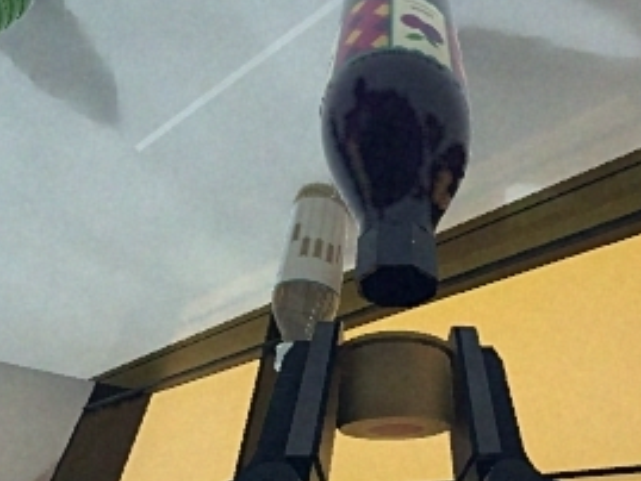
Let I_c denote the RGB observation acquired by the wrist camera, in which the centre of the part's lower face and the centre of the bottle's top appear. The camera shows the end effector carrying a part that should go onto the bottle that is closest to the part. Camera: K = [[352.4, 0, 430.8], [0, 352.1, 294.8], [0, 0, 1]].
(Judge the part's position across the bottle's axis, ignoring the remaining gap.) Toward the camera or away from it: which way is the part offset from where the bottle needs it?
Away
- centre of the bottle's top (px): (397, 288)
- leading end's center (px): (396, 356)
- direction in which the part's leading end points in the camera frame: [-0.04, -0.85, 0.53]
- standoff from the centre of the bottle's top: 20.4 mm
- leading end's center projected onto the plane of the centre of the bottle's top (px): (397, 294)
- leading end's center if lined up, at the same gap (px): (396, 351)
